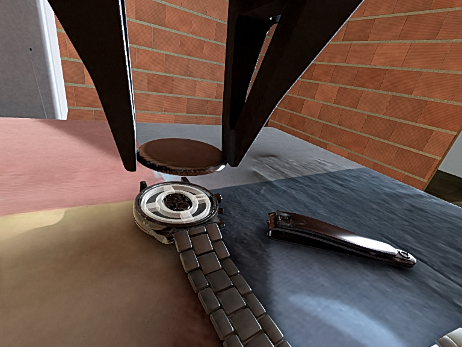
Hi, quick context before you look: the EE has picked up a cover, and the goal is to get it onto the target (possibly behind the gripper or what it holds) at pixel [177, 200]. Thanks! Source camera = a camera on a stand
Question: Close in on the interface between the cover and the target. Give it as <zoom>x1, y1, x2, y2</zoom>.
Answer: <zoom>50, 120, 240, 310</zoom>
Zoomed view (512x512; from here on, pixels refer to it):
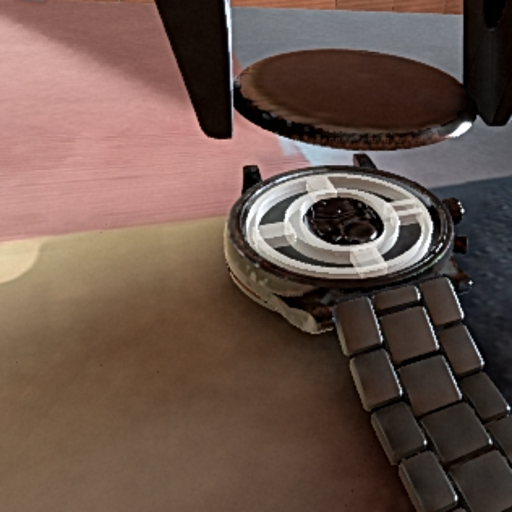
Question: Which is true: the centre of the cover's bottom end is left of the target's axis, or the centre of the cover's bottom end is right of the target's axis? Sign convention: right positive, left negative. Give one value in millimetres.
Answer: +1.1
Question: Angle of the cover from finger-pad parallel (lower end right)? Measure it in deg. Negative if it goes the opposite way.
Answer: 0
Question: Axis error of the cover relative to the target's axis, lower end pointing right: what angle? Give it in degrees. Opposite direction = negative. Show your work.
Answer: Lower end at (359, 98)
10 mm back along its center line: (362, 40)
If it were straight, that would be at (363, 39)
The difference has a component of 0.9 px left
At about 6.53 px/mm, that's 0.9 / 6.53 = 0.1 mm
Its top leans asin(0.1 / 10) = 1° that way, so its lower end points right
Answer: +1
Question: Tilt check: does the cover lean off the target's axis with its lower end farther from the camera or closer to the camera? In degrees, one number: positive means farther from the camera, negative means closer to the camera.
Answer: +1
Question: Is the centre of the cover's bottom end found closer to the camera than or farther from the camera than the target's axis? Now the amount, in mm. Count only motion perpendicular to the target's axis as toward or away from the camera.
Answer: closer, 10.3 mm
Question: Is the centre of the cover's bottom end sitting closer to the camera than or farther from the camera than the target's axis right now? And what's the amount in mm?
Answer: closer, 10.3 mm
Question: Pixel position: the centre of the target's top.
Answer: (343, 215)
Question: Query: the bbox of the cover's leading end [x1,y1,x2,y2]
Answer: [229, 58, 475, 154]
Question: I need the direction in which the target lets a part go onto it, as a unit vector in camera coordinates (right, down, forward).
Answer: [-0.17, 0.90, 0.41]
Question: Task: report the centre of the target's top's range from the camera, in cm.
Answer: 12.1 cm
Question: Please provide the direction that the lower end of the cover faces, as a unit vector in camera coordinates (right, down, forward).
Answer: [-0.16, 0.89, 0.43]
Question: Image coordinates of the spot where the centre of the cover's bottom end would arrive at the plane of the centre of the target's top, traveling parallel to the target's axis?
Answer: (347, 246)
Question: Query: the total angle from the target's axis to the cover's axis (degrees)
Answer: 1°
